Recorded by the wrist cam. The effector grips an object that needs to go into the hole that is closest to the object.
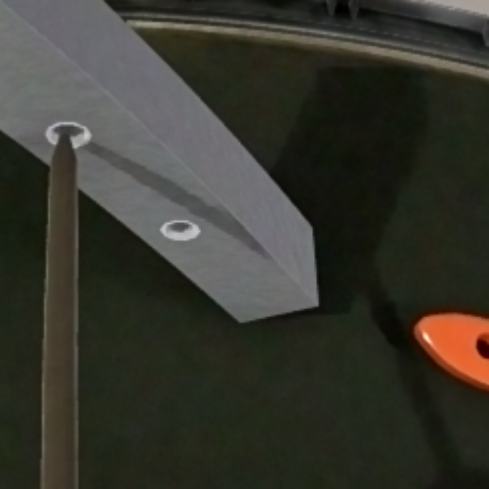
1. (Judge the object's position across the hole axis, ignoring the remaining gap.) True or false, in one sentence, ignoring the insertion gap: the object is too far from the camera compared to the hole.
False, it is not too far from the camera.

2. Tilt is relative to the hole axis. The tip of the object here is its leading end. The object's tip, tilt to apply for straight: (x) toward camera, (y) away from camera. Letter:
x

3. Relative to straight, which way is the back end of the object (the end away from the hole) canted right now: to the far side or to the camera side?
Camera side

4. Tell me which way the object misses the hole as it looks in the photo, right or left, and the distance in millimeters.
Left, 0.8 millimeters

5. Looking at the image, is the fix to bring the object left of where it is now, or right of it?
The fix is to bring it right.

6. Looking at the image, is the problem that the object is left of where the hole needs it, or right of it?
It's left of it.
